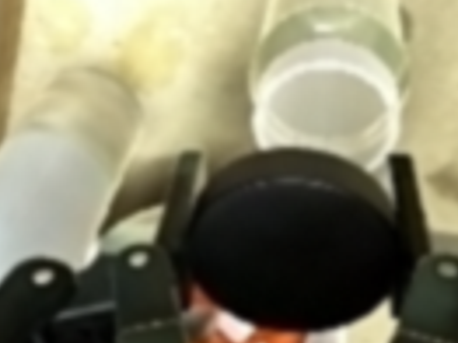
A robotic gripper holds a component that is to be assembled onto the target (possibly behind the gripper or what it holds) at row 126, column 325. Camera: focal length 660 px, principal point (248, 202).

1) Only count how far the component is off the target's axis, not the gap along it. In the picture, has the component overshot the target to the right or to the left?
It has overshot to the left.
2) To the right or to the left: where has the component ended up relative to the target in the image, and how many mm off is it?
To the left, 5.7 mm
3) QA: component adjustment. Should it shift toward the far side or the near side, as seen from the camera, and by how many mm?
Near side, 7.3 mm
